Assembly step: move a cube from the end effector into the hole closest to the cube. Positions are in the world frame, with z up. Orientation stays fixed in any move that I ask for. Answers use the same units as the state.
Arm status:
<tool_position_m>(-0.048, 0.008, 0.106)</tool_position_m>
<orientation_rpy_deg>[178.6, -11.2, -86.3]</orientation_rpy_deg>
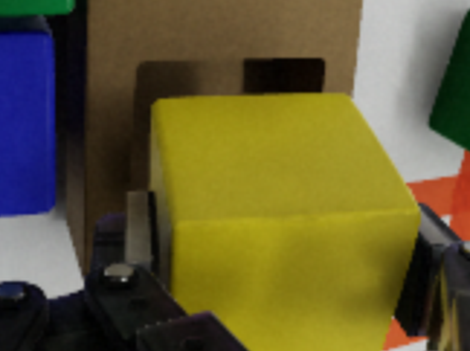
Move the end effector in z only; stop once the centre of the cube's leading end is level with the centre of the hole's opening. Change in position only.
(0.000, 0.000, -0.014)

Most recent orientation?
[178.6, -11.2, -86.3]
